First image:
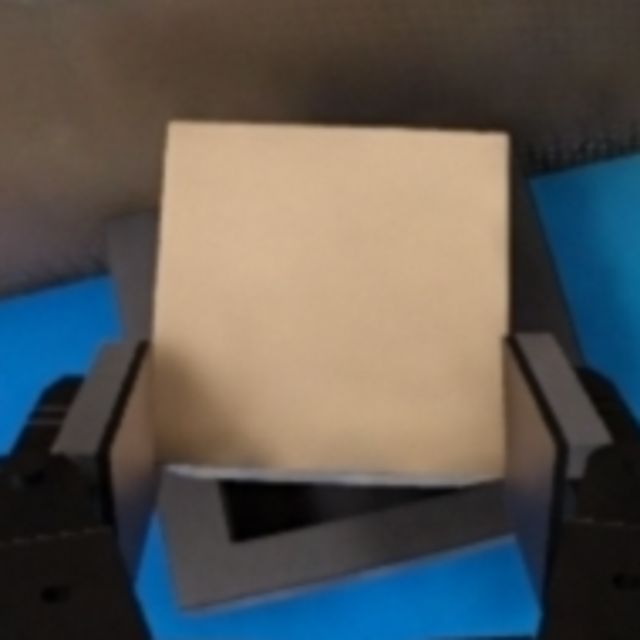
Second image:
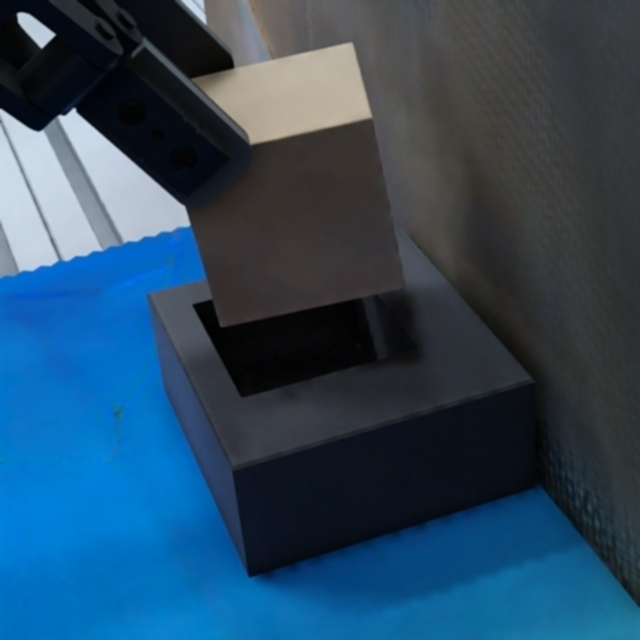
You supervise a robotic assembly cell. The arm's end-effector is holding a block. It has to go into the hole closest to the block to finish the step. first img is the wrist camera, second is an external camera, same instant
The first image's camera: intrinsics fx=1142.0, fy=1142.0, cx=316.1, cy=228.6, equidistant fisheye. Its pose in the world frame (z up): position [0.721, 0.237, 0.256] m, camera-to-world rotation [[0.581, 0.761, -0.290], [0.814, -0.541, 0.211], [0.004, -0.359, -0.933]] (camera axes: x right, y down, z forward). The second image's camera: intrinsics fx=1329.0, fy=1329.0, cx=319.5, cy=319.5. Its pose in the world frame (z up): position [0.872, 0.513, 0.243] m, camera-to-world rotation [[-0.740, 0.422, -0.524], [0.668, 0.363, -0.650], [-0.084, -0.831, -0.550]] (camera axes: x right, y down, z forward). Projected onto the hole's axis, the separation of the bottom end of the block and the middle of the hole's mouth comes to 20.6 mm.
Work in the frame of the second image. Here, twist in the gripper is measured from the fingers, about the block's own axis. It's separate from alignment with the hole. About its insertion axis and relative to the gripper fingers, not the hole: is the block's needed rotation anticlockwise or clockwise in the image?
anticlockwise
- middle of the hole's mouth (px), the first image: (329, 391)
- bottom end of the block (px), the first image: (330, 346)
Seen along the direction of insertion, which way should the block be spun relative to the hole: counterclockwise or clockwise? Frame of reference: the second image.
It should be spun counterclockwise.
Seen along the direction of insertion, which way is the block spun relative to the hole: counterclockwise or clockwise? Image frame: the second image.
It's spun clockwise.
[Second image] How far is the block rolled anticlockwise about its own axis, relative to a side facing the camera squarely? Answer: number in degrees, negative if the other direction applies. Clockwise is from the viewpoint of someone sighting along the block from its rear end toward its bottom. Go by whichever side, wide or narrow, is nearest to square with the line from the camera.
-3
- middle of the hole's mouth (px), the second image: (300, 325)
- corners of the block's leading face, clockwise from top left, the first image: (202, 209), (467, 219), (463, 486), (187, 476)
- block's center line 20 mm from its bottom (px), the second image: (291, 196)
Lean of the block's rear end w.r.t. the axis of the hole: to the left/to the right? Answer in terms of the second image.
left
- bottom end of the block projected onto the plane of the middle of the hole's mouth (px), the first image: (328, 373)
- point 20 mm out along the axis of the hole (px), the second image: (294, 264)
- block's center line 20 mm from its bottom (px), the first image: (331, 328)
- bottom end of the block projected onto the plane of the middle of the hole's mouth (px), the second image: (313, 323)
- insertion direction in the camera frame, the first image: [0.00, 0.36, 0.93]
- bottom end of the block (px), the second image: (307, 260)
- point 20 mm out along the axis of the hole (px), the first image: (330, 366)
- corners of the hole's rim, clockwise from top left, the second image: (191, 304), (352, 262), (418, 348), (241, 398)
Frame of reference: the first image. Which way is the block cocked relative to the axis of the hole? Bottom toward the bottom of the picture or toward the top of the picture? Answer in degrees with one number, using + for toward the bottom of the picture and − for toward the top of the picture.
-7
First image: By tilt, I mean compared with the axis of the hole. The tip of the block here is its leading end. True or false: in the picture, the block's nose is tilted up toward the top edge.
True
